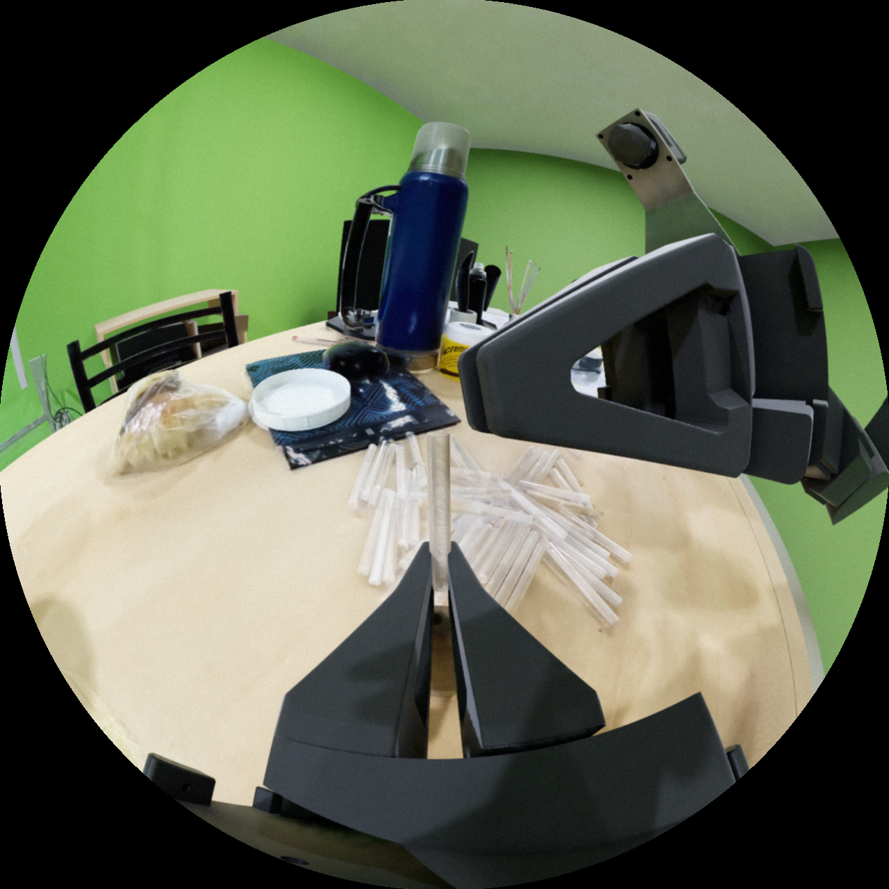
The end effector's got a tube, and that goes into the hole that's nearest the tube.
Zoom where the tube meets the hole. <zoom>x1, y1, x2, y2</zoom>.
<zoom>350, 480, 540, 670</zoom>
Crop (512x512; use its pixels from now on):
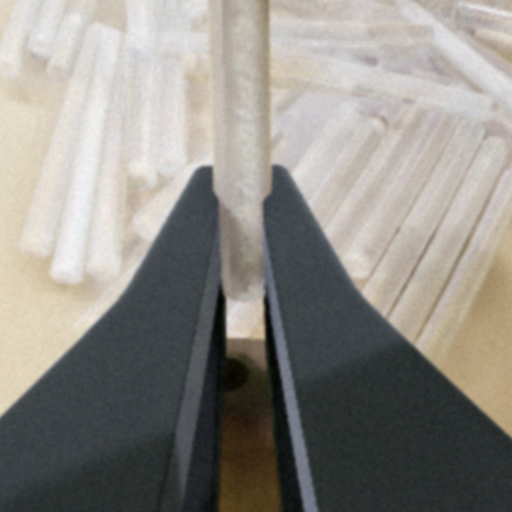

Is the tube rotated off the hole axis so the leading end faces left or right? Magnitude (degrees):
right, 1.4°

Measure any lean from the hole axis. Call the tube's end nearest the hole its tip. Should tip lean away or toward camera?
toward

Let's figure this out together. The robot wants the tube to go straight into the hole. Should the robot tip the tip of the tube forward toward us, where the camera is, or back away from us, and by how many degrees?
Forward toward us, 3.3 degrees.

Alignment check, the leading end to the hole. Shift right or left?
left

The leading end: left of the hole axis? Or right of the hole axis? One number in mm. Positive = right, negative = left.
3.2
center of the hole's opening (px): (221, 374)
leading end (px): (245, 287)
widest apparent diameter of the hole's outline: 56 px
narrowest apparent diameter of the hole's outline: 35 px
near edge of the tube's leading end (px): (245, 304)
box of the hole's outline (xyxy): [194, 356, 249, 392]
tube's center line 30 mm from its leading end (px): (240, 80)
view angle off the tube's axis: 50.3°
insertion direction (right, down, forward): [-0.01, 0.99, 0.17]
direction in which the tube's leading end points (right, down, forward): [0.02, 0.97, 0.23]
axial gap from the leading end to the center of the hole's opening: 15.2 mm
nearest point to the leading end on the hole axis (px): (220, 289)
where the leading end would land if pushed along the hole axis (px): (245, 372)
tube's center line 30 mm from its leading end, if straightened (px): (246, 74)
